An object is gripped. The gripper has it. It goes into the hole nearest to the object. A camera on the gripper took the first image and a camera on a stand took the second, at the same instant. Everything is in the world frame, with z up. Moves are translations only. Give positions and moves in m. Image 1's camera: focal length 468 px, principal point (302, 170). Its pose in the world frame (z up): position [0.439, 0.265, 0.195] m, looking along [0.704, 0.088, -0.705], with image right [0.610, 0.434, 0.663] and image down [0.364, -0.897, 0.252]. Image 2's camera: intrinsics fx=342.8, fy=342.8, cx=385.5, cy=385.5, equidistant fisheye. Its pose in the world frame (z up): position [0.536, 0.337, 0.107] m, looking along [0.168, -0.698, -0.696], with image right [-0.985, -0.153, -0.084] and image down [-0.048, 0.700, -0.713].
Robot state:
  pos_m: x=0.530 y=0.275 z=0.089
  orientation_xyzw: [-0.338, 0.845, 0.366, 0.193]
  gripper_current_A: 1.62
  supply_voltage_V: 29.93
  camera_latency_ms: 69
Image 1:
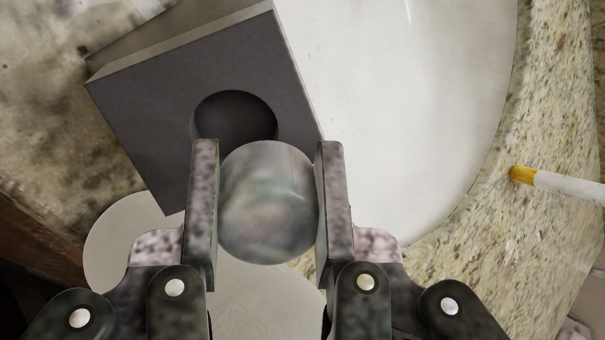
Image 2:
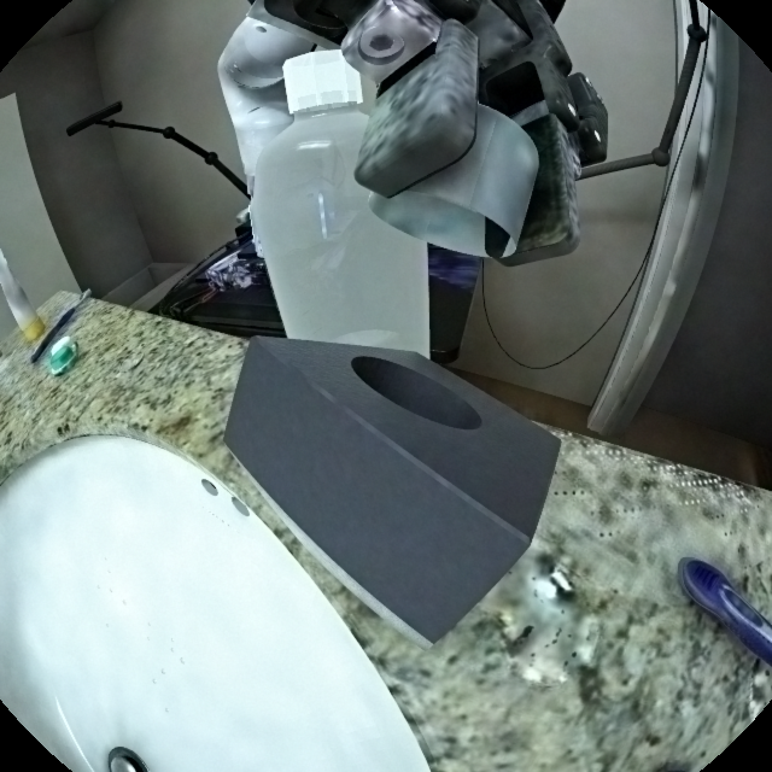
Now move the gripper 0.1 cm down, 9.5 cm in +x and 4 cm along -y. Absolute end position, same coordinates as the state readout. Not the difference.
x=0.625 y=0.235 z=0.088
